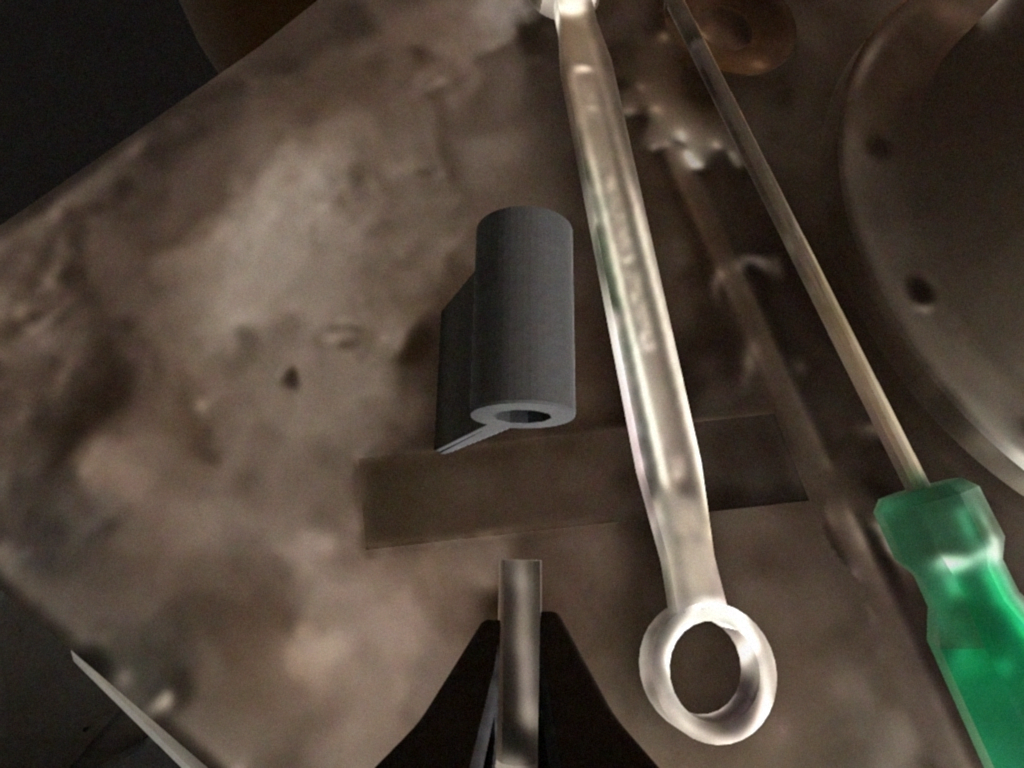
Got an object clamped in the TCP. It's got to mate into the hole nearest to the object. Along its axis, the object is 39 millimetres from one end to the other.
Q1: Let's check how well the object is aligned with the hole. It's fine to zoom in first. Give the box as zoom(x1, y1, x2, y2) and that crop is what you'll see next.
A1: zoom(340, 260, 740, 660)
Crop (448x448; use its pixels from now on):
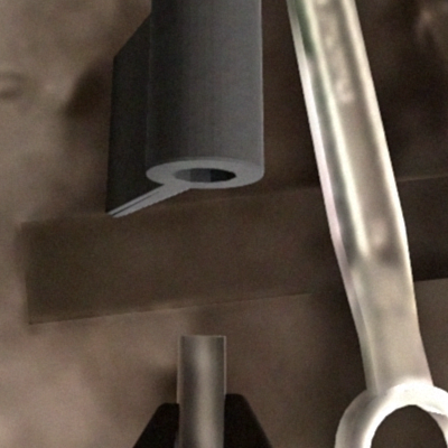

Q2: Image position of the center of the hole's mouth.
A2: (204, 175)

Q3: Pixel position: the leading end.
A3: (201, 335)

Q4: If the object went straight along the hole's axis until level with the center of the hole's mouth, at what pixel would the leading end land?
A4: (203, 177)

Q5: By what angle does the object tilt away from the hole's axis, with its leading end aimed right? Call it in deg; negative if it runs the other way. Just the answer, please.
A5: 0

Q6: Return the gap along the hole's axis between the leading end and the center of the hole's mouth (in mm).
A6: 27.2 mm

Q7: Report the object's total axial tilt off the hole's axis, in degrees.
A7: 2°
